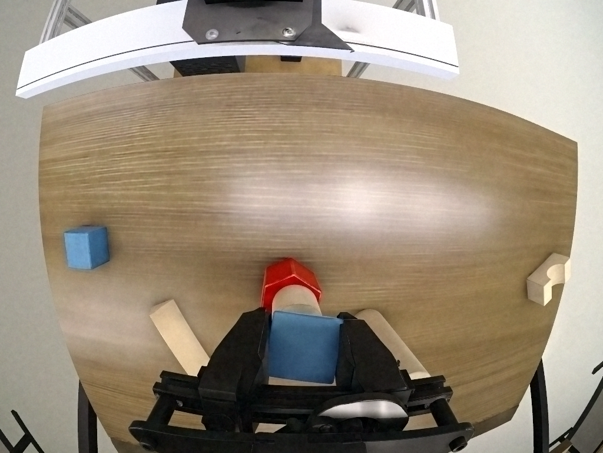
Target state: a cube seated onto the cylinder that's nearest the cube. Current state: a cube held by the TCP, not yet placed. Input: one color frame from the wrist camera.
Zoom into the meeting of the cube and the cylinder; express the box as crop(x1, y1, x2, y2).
crop(250, 240, 390, 380)
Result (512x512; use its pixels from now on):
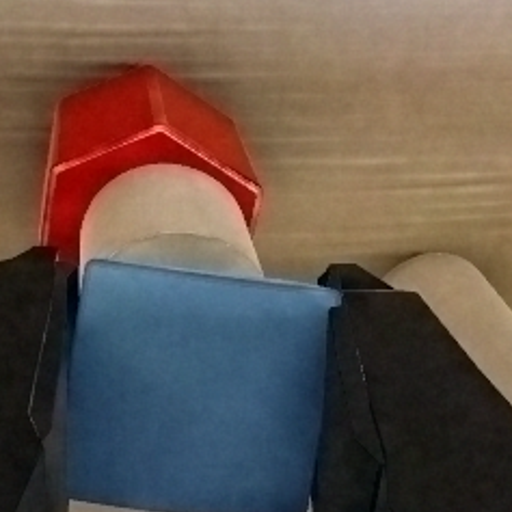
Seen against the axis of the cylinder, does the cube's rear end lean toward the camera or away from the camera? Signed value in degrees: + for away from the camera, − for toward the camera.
-25.6
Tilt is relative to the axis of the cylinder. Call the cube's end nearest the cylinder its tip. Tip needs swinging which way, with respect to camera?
Toward the camera.
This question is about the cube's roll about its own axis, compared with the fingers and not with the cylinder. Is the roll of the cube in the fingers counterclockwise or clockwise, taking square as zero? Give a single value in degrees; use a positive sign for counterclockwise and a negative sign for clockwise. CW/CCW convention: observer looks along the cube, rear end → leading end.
-6.6
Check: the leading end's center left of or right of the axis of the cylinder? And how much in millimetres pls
right, 0.6 mm
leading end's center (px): (186,367)
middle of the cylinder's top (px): (175,319)
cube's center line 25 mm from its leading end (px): (192,393)
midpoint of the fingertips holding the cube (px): (193,335)
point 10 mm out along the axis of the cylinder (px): (180,353)
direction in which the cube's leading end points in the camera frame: [-0.03, 0.29, 0.96]
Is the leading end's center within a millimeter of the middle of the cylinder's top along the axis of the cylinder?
no
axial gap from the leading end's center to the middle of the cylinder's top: 14.3 mm
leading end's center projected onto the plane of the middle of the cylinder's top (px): (179,316)
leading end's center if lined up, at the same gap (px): (182,369)
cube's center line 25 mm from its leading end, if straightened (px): (203,478)
